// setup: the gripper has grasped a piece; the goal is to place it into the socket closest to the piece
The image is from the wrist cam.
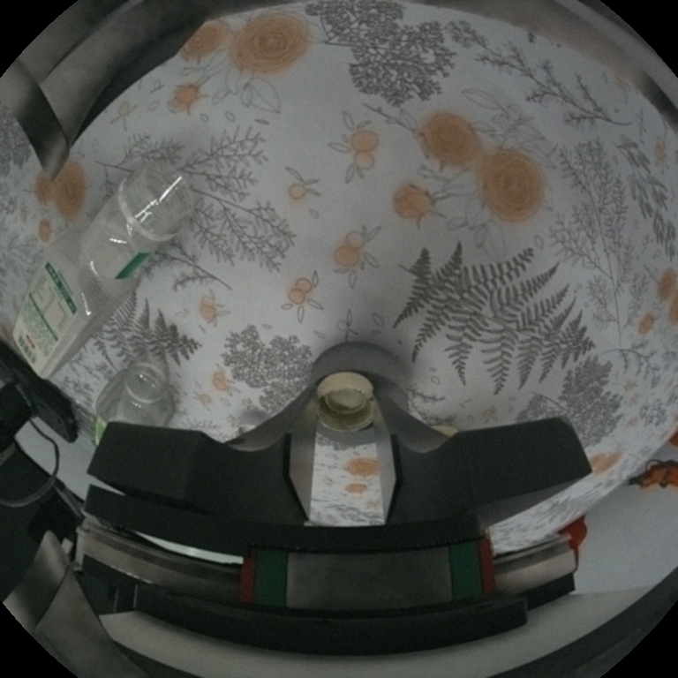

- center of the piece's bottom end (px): [345, 394]
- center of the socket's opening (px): [355, 412]
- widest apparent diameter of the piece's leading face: 57 px
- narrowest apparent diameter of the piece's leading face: 42 px
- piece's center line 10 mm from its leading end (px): [345, 407]
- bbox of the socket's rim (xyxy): [327, 392, 382, 431]
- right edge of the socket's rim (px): [382, 414]
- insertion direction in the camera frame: [0.08, -0.51, 0.86]
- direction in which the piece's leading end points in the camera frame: [0.03, -0.51, 0.86]
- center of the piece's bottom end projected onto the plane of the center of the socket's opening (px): [346, 387]
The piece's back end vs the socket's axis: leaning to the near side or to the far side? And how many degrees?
0°
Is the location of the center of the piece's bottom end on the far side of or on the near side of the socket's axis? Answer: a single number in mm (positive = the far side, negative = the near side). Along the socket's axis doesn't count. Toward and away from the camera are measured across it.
-19.0
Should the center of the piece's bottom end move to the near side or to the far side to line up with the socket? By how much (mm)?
far side, 19.0 mm
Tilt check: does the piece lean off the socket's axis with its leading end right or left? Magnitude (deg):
left, 3°
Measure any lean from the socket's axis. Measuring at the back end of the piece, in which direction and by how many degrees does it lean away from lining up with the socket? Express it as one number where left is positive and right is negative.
-3°
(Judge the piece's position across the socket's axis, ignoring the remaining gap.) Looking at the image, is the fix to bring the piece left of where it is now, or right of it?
The fix is to bring it right.
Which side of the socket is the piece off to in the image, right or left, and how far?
Left, 6.0 mm
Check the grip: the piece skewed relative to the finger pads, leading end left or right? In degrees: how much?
0°
